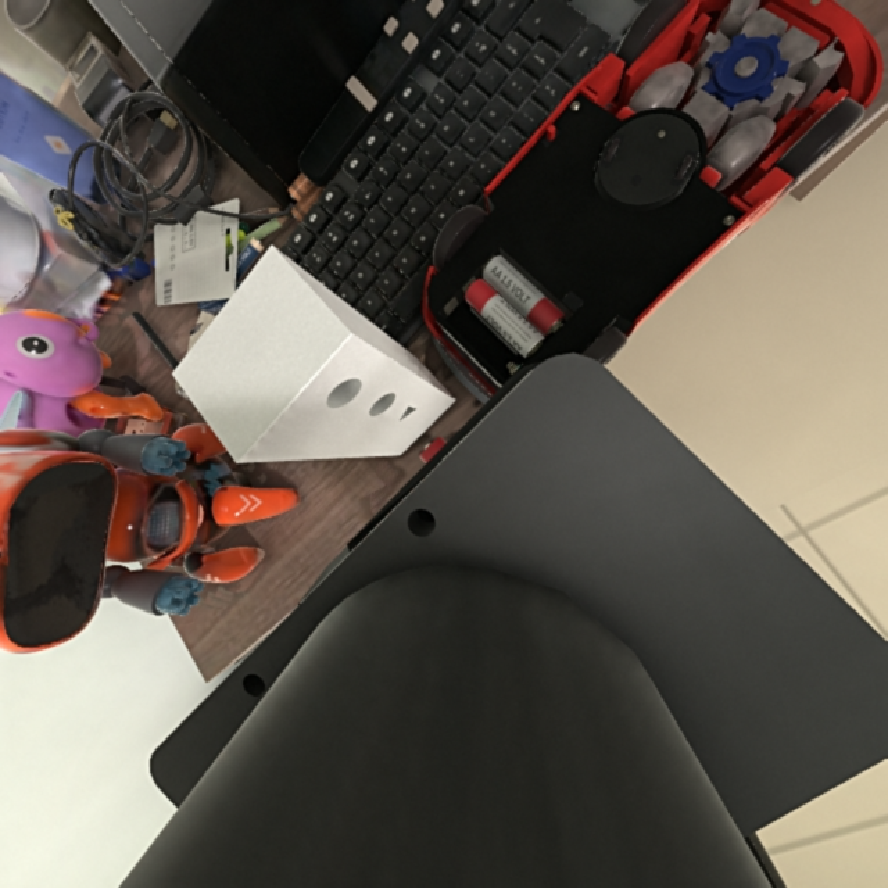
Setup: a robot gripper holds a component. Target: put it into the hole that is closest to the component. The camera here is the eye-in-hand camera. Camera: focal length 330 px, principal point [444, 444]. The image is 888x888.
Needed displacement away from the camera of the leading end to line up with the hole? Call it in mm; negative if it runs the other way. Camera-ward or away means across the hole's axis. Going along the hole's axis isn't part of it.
-4
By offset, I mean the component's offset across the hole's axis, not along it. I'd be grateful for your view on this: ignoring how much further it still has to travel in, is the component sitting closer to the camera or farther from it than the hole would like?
farther
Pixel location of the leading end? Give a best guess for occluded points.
[428, 444]
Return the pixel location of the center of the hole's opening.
[382, 404]
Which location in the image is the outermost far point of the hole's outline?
[386, 409]
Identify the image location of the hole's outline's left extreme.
[370, 415]
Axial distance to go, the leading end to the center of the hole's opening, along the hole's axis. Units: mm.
29 mm
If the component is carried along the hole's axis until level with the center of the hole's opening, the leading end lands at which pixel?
[390, 402]
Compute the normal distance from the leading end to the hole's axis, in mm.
5 mm
